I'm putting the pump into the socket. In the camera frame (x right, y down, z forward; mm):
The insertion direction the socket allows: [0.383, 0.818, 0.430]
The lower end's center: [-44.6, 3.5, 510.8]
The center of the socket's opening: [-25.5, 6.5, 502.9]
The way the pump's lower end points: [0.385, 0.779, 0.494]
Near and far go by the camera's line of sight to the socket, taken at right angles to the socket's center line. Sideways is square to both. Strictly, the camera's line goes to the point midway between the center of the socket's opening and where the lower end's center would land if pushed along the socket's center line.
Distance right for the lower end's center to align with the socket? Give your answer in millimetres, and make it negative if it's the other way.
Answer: 15
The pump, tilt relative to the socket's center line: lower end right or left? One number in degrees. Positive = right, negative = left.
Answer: 1
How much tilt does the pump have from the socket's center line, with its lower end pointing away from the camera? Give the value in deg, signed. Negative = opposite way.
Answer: 4
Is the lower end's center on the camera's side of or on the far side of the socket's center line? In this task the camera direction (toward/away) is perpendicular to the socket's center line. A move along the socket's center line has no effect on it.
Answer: far side
